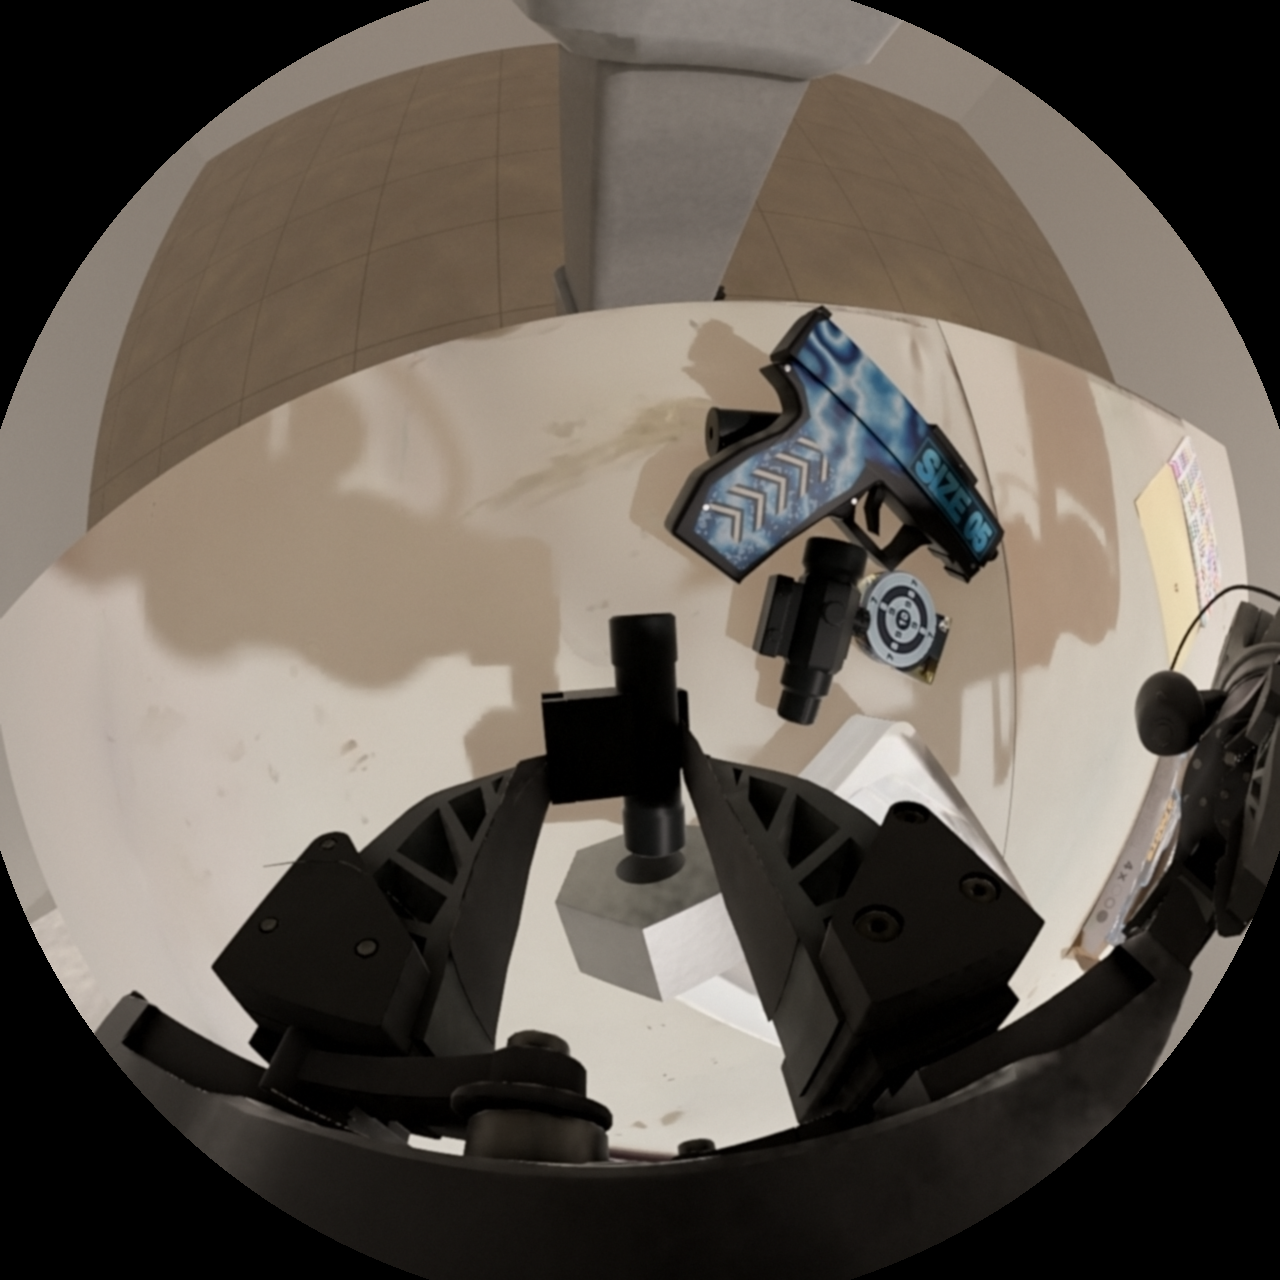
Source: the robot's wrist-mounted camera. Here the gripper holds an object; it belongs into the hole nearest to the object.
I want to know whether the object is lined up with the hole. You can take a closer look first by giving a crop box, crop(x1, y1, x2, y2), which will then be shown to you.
crop(560, 630, 880, 950)
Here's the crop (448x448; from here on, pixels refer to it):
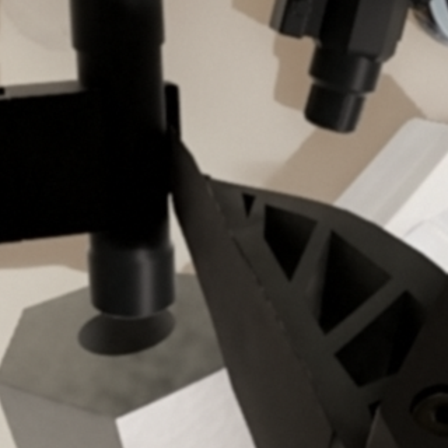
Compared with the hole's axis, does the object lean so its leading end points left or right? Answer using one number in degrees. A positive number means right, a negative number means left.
-8
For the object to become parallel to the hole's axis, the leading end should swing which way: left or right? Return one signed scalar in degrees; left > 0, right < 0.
-8
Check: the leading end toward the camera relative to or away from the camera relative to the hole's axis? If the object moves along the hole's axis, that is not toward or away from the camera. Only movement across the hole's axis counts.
toward
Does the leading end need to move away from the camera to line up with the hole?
yes
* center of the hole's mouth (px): (126, 328)
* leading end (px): (133, 301)
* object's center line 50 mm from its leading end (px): (118, 54)
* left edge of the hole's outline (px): (77, 338)
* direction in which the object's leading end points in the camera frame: [0.06, 1.00, 0.04]
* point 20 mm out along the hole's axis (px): (107, 246)
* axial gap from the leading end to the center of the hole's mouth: 9.2 mm
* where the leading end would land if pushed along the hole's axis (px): (141, 338)
